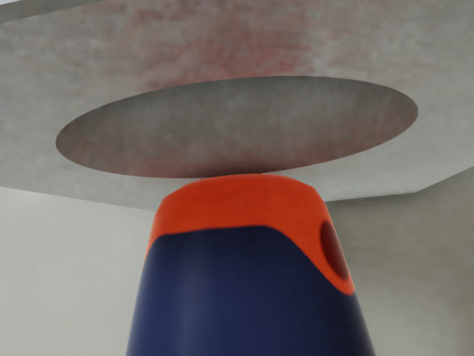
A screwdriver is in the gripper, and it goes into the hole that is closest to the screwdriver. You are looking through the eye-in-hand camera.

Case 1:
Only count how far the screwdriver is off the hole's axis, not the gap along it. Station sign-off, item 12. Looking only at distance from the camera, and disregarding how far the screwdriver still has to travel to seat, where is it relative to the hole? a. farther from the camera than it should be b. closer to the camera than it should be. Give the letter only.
a

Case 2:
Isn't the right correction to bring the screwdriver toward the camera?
Yes

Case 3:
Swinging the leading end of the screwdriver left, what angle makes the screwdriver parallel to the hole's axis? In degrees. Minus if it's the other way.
1

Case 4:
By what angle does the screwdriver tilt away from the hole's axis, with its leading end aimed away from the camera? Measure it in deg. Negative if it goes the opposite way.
4

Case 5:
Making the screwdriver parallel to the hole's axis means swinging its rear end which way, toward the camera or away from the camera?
away
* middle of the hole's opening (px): x=236, y=147
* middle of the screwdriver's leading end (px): x=237, y=183
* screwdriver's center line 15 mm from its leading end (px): x=243, y=281
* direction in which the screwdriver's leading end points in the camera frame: [-0.06, -0.91, 0.42]
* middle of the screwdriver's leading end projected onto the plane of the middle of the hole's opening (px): x=236, y=171
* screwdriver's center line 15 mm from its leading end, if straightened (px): x=245, y=281
